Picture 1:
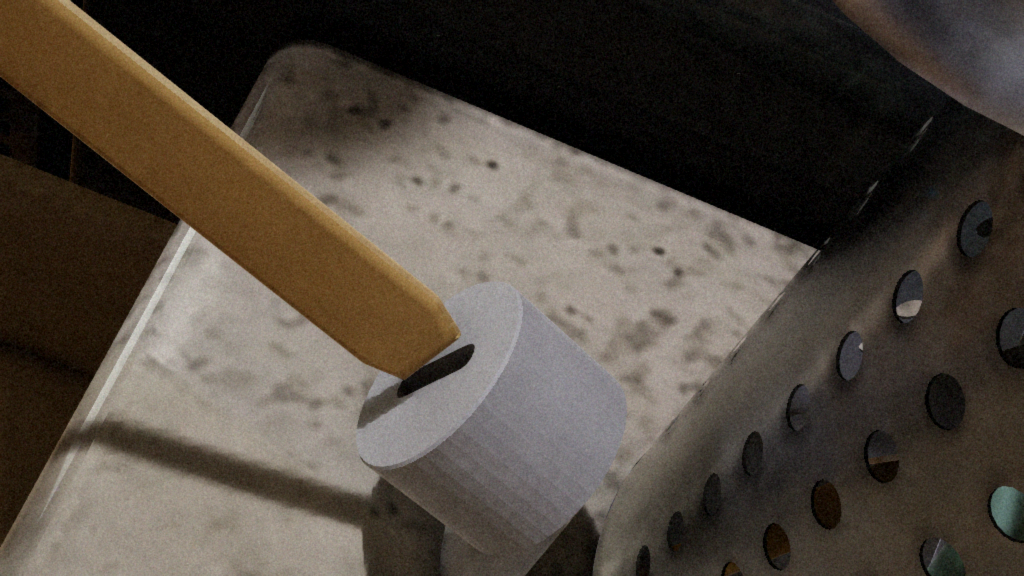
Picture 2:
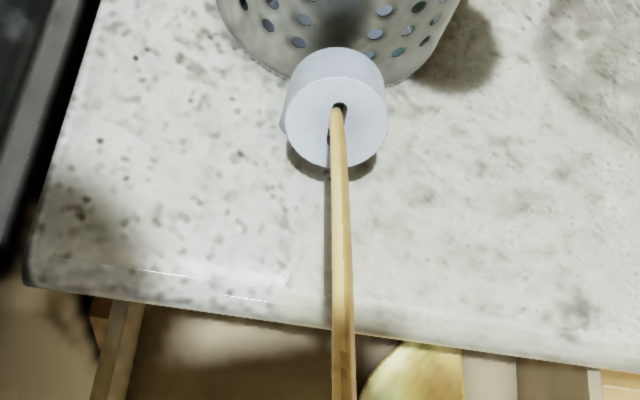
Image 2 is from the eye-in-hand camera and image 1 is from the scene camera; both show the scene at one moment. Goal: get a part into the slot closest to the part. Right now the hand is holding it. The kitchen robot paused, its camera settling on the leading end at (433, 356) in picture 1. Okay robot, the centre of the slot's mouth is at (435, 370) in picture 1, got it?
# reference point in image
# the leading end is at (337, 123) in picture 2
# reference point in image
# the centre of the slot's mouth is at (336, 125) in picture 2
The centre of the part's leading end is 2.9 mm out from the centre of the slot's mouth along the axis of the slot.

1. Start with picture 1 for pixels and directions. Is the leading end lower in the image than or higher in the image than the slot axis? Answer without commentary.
Higher

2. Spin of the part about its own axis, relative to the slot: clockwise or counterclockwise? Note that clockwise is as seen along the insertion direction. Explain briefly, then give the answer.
Across its leading end, its midline runs from (403, 378) to (463, 333)
Matched to the slot, that would run from (405, 370) to (461, 342)
So it's rolled about 16° counterclockwise
Answer: Counterclockwise

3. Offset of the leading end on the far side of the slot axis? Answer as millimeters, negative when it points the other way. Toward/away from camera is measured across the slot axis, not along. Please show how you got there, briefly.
Picture 1: leading end at (433, 356), slot at (435, 370)
Picture 2: leading end at (337, 123), slot at (336, 125)
Let g be the gap along the axis, d the offset away from picture 1's camera, and s the offset downward in picture 1
s ≈ -1.7 mm
In picture 1 it looks 1.8 mm out along the axis: 0.91 g + 0.42 d = 1.8
In picture 2 it looks 0.5 mm across the axis (right is positive): -0.79 d + 0.61 s = 0.5
Solving: g = 2.9 mm, d = -1.9 mm
Answer: -1.9

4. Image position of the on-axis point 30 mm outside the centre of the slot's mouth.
(309, 266)

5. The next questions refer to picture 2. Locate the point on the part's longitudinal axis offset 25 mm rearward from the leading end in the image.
(337, 157)

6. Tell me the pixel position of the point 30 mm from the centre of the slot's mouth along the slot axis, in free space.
(336, 166)

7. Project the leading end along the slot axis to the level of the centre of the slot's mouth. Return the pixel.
(337, 119)

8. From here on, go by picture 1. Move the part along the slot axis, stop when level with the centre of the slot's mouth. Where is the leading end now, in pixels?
(444, 366)
